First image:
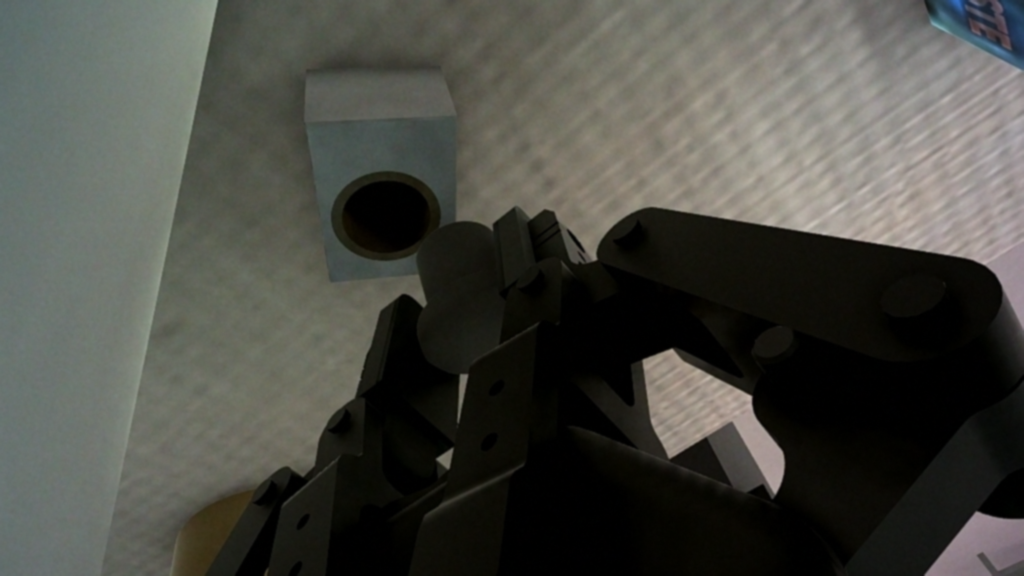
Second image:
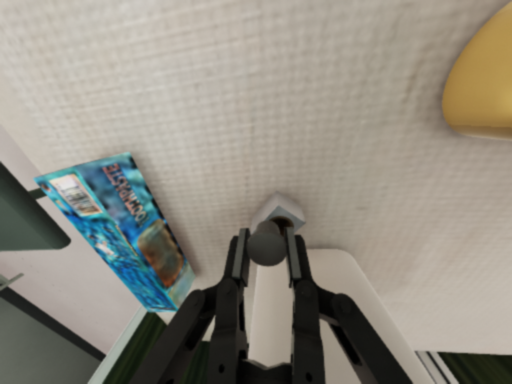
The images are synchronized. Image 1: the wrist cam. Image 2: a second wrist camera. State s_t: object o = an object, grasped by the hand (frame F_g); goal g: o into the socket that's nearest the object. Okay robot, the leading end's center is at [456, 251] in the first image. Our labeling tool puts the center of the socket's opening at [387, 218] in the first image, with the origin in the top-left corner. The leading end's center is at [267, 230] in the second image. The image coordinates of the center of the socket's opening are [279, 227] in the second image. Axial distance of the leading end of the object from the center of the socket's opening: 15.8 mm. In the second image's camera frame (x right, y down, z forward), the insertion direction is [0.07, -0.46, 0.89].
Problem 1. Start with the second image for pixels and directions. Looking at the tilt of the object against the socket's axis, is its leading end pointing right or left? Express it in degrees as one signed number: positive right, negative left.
1

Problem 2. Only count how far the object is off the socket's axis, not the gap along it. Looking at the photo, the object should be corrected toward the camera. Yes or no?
No

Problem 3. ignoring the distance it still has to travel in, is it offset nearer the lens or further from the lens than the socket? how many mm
nearer the lens, 11 mm

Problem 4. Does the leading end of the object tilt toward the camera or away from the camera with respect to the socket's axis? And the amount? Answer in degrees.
9 degrees away

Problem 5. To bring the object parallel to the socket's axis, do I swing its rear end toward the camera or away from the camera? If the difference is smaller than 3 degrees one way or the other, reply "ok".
Away

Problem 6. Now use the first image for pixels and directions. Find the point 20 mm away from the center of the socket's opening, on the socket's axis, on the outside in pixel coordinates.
[393, 265]

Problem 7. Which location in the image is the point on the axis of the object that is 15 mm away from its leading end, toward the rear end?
[473, 293]

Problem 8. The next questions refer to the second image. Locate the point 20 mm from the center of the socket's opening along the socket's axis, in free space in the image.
[281, 241]

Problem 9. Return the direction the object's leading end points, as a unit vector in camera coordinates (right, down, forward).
[0.10, -0.32, 0.94]

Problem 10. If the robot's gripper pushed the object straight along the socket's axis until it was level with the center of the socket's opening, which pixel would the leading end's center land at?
[267, 219]

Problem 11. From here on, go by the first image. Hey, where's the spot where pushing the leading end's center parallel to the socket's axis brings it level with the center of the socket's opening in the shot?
[447, 215]
